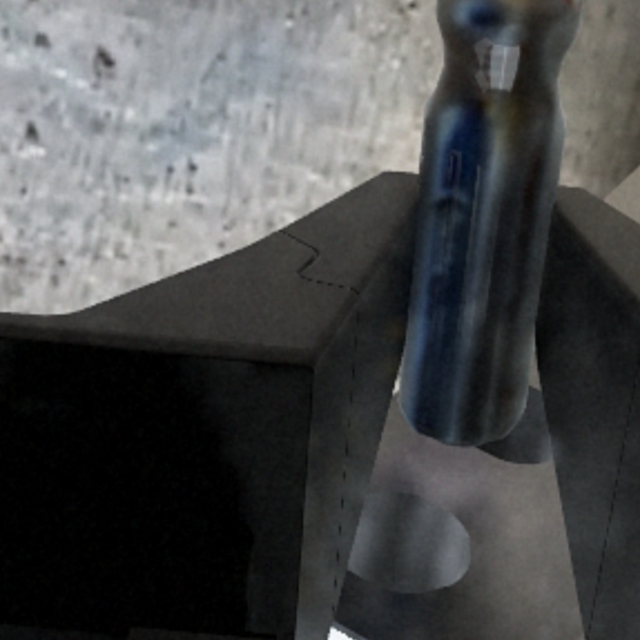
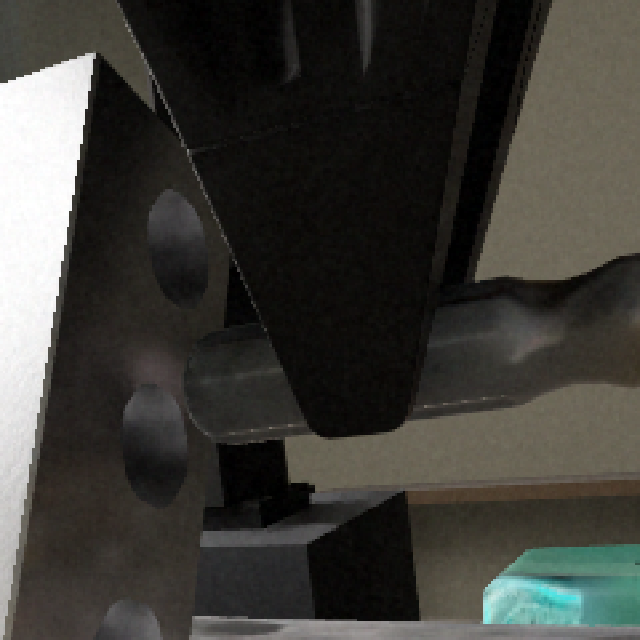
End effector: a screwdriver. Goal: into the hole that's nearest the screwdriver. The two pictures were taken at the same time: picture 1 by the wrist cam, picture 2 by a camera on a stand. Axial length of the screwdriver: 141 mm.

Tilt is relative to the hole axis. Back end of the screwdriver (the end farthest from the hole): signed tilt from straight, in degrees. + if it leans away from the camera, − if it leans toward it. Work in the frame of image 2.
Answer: 6°
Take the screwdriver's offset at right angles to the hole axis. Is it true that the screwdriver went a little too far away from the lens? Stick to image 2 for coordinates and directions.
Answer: Yes
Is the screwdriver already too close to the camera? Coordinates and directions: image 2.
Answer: No
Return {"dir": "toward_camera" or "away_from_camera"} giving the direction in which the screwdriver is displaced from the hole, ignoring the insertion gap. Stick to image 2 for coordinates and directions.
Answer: {"dir": "away_from_camera"}
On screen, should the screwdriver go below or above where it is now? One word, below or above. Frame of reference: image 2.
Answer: below
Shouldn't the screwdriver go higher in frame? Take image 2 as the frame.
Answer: No
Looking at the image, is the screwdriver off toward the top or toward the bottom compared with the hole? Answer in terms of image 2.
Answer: It's off toward the top of the image.
